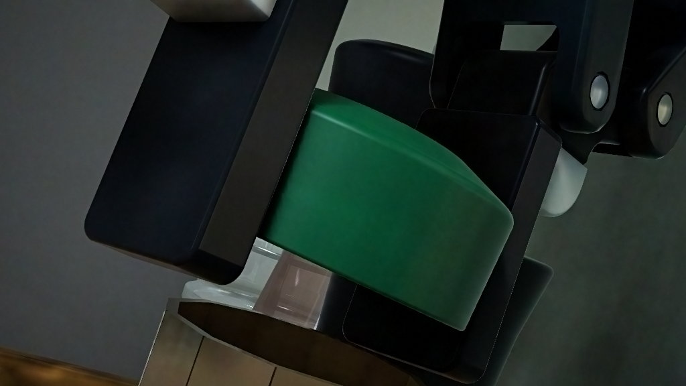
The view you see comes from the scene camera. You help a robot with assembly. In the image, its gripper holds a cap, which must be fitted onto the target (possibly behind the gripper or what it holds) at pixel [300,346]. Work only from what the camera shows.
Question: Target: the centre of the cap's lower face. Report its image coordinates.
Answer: (313, 263)

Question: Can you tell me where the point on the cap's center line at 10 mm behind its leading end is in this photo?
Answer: (346, 190)

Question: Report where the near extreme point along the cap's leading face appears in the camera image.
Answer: (313, 263)

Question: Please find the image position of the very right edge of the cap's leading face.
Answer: (461, 331)

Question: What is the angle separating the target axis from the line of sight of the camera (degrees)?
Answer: 81

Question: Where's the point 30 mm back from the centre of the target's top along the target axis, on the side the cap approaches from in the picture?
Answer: (379, 117)

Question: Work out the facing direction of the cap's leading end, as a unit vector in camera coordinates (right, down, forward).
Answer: [-0.42, 0.90, -0.08]

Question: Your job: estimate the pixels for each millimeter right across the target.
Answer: 8.1

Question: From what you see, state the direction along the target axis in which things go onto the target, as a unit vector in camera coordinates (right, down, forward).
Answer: [-0.33, 0.94, 0.00]

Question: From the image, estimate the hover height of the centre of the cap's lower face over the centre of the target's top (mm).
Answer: 10

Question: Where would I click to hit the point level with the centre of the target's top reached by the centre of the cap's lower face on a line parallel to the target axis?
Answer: (286, 340)

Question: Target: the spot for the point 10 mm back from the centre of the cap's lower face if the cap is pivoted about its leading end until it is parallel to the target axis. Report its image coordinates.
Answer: (339, 187)

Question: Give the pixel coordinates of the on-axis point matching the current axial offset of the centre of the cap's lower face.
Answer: (327, 268)

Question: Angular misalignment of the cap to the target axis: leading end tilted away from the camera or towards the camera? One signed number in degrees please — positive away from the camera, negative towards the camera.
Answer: -4

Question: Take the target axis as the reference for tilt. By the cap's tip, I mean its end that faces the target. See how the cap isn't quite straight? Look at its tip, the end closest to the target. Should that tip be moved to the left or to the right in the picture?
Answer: Right
